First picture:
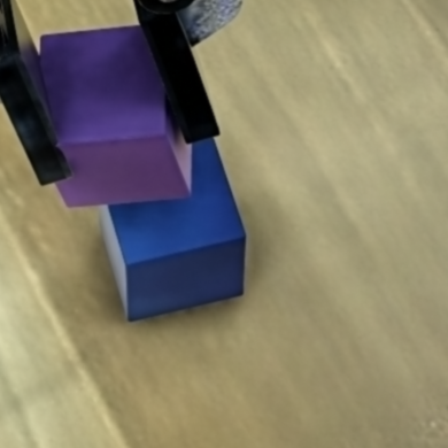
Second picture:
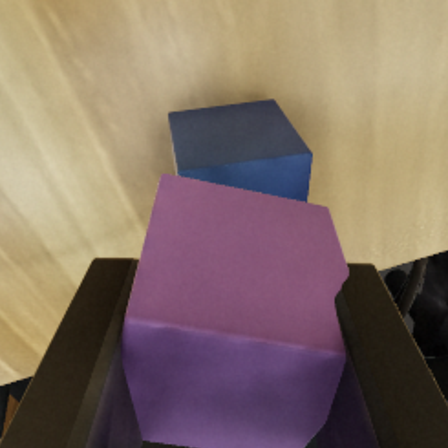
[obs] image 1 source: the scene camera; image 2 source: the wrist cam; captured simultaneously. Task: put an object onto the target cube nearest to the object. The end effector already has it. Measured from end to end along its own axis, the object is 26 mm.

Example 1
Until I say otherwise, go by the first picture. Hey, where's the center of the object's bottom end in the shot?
(129, 148)

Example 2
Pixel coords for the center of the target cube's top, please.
(170, 198)

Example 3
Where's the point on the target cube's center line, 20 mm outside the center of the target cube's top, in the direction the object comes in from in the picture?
(169, 147)

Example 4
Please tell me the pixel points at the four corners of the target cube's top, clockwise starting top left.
(94, 161), (213, 133), (248, 237), (125, 266)

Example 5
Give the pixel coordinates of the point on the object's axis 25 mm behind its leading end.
(101, 84)

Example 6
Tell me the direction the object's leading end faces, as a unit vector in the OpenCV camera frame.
[0.24, 0.50, 0.84]

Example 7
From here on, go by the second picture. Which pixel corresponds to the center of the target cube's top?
(247, 215)

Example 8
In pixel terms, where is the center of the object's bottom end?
(226, 249)

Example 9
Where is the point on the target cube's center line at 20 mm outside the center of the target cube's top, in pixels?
(275, 292)

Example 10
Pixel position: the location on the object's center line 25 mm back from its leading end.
(225, 400)

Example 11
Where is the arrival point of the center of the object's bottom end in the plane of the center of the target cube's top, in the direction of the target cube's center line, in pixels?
(212, 198)

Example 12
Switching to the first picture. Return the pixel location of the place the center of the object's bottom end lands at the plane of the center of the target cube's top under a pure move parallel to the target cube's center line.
(131, 184)

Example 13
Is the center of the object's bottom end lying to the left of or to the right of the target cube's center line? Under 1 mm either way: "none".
Left

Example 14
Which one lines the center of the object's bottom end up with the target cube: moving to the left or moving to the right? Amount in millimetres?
Right, 8.0 mm

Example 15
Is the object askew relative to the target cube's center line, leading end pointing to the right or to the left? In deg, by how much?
Right, 11°

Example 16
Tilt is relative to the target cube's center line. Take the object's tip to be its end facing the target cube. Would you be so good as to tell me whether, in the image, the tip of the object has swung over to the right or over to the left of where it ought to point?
It has swung 11° over to the right.

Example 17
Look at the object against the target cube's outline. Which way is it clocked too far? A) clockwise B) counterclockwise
A

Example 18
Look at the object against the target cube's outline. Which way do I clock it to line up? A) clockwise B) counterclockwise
B

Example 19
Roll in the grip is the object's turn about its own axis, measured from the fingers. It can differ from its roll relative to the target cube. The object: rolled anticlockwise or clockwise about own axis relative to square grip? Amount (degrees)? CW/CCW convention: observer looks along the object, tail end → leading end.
Clockwise, 13°

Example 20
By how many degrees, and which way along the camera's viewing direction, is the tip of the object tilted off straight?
2° away from the camera

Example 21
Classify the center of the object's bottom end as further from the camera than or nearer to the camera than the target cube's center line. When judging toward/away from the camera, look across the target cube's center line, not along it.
Further

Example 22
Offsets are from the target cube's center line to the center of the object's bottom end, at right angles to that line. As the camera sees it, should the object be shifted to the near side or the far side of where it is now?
the near side

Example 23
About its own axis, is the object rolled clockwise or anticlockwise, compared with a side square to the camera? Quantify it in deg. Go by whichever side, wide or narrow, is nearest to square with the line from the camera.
Clockwise, 22°
